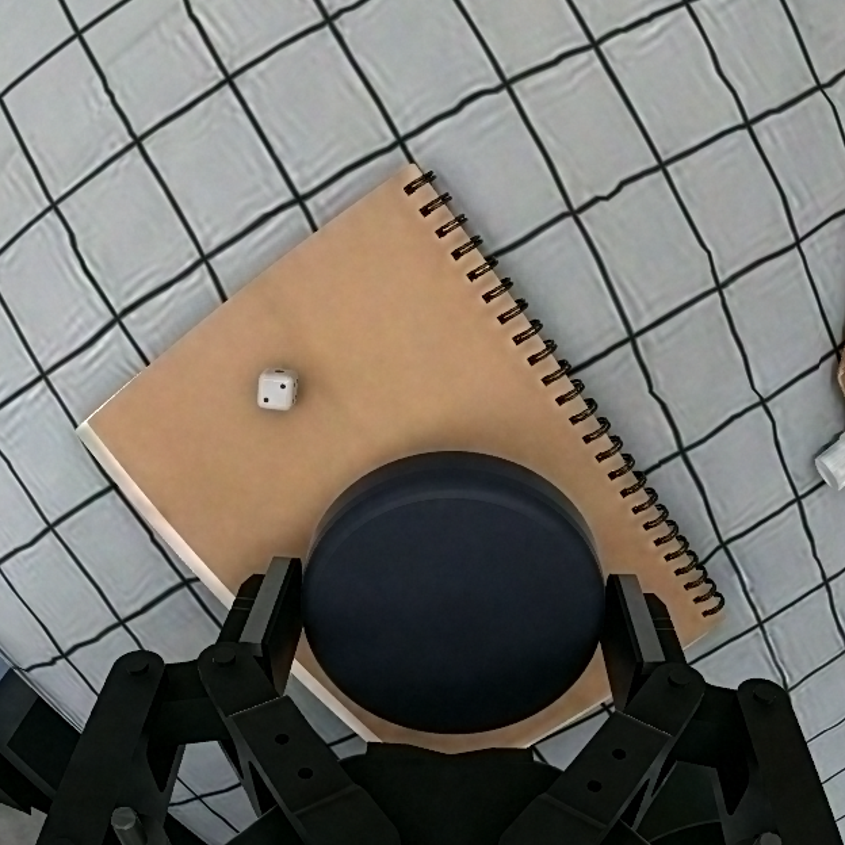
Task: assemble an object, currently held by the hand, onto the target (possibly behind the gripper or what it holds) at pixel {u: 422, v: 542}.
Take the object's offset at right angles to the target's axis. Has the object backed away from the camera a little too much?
No

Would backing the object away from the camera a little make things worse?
No

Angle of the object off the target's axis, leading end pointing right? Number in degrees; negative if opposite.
3.5

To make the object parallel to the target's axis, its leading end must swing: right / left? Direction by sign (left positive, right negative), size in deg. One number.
3.5
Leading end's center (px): (453, 591)
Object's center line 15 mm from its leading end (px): (452, 621)
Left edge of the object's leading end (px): (306, 594)
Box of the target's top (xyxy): [72, 148, 735, 800]
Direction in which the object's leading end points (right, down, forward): [-0.03, -0.27, 0.96]
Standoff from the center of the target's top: 52.8 mm
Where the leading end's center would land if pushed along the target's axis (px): (444, 512)
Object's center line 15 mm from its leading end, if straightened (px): (456, 621)
